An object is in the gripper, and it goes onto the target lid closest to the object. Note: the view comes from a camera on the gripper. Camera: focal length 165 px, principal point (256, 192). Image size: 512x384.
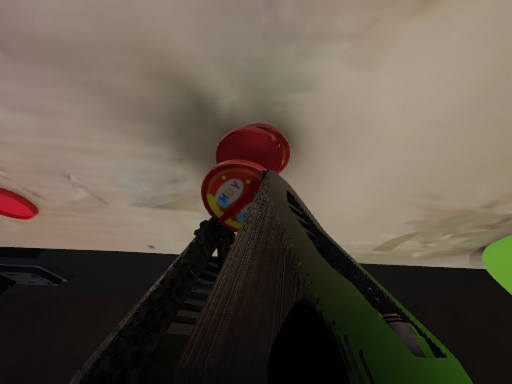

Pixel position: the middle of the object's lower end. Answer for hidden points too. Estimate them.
(242, 199)
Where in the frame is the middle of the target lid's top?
(249, 161)
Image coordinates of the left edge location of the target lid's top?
(215, 157)
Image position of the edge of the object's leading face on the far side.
(238, 228)
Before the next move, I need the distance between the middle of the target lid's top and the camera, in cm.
12.7 cm
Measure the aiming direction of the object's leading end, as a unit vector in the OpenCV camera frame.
[0.21, -0.51, 0.83]
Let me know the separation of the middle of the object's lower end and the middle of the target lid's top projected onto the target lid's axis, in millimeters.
37.4 mm
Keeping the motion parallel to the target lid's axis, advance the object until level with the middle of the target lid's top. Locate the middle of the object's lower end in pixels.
(246, 163)
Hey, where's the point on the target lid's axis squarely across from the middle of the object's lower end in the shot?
(246, 196)
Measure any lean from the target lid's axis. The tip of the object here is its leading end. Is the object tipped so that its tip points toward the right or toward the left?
Its tip points toward the right.
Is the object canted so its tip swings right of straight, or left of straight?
Right
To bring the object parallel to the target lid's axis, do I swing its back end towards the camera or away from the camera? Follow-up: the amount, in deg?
Away, 11.4°
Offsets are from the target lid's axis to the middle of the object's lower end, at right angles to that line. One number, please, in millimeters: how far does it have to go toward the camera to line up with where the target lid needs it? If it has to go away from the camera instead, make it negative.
+2.3 mm
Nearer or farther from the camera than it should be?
farther
